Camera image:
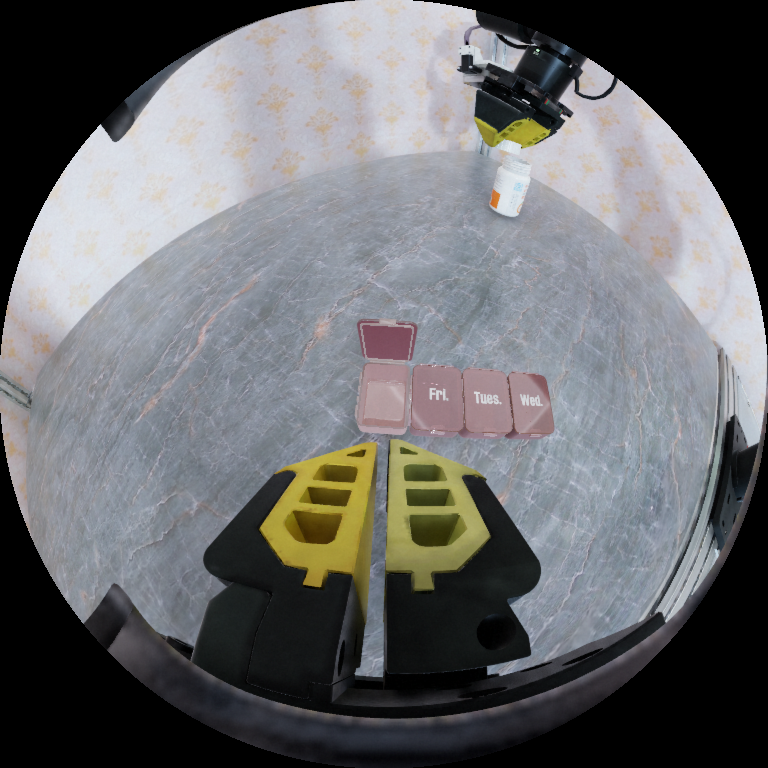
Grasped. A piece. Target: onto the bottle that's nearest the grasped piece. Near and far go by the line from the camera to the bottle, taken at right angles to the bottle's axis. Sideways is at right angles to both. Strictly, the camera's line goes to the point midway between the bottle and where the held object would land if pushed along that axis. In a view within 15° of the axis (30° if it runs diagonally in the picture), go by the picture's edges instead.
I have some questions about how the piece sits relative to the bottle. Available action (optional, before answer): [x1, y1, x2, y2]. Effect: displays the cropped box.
[450, 110, 550, 210]
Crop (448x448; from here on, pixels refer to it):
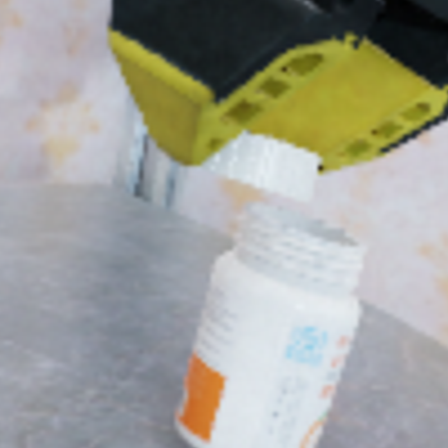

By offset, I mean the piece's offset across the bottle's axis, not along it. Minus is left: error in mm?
-21.8 mm

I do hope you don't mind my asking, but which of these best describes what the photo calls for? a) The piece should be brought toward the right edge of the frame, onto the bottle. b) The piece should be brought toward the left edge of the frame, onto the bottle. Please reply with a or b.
a

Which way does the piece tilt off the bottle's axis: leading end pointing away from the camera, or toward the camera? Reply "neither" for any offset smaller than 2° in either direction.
toward

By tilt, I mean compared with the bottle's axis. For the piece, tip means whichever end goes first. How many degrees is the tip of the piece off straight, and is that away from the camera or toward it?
8°, toward the camera
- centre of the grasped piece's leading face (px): (235, 177)
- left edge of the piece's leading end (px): (160, 155)
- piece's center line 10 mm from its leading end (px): (242, 146)
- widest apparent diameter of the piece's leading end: 155 px
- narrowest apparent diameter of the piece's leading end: 4 px
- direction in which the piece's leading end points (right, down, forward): [-0.06, 0.55, 0.83]
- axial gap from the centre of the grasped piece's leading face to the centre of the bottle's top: 8.6 mm
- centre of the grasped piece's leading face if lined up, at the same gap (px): (313, 198)
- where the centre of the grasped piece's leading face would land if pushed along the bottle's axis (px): (229, 204)
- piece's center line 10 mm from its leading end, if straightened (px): (242, 146)
